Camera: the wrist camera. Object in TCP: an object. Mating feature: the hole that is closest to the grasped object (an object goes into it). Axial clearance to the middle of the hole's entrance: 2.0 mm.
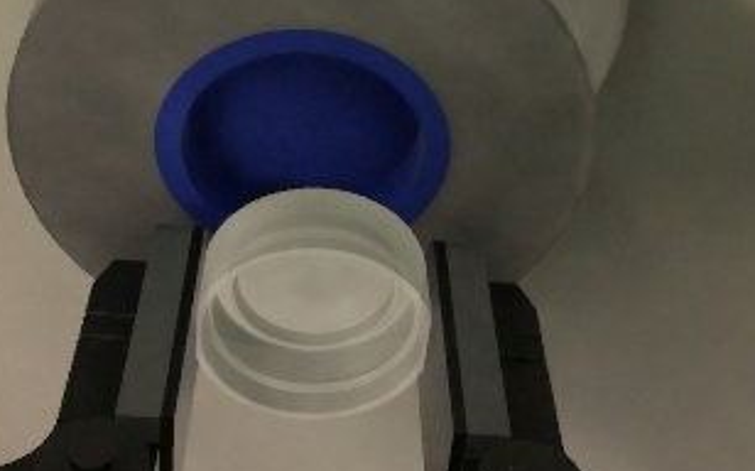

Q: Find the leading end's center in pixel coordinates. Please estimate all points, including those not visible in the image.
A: [314, 270]
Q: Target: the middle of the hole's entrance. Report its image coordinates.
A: [302, 151]
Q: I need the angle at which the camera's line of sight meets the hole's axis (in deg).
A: 40°
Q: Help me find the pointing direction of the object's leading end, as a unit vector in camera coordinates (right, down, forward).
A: [-0.02, -0.55, 0.83]
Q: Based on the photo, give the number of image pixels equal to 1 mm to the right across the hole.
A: 7.5
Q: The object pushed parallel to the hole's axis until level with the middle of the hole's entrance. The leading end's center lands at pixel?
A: [315, 260]
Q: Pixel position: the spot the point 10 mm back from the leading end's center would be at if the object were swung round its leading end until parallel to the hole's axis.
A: [312, 323]
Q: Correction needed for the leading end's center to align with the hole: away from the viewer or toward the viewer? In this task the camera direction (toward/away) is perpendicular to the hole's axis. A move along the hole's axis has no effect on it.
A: Toward
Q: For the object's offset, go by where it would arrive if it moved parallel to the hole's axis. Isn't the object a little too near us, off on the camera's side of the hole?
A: No
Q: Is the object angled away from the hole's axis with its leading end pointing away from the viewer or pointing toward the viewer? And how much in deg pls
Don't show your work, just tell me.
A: Away, 1°
